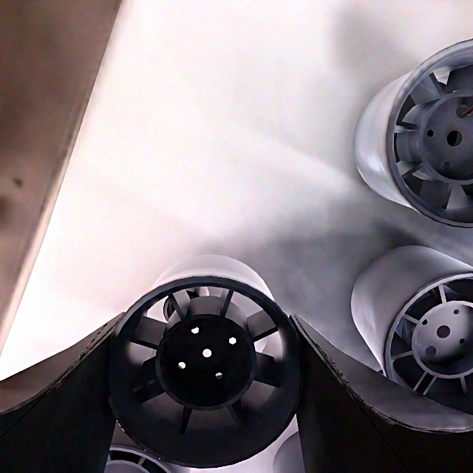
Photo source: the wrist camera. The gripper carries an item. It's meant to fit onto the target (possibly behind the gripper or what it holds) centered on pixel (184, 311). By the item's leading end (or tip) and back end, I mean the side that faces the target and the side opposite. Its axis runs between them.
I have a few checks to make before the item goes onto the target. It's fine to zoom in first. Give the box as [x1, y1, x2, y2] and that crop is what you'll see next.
[90, 240, 310, 460]
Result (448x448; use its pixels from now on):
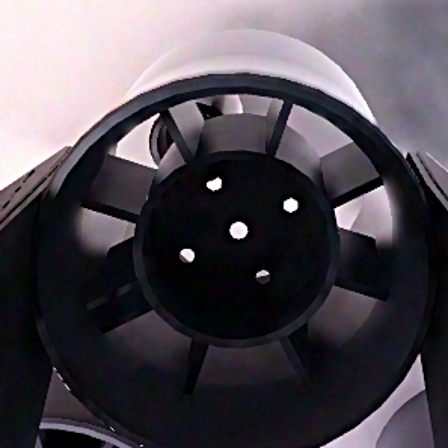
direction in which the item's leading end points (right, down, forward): [-0.03, -0.12, 0.99]

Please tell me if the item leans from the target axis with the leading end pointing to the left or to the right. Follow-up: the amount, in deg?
left, 1°
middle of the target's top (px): [192, 144]
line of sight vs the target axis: 23°
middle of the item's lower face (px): [244, 161]
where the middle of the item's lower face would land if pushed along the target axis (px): [246, 147]
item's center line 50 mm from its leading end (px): [234, 276]

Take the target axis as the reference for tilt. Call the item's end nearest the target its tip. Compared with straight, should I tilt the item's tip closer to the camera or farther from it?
Closer to the camera.

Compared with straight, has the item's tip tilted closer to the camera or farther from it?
Farther from the camera.
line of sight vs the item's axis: 18°
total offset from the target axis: 0.0109 m
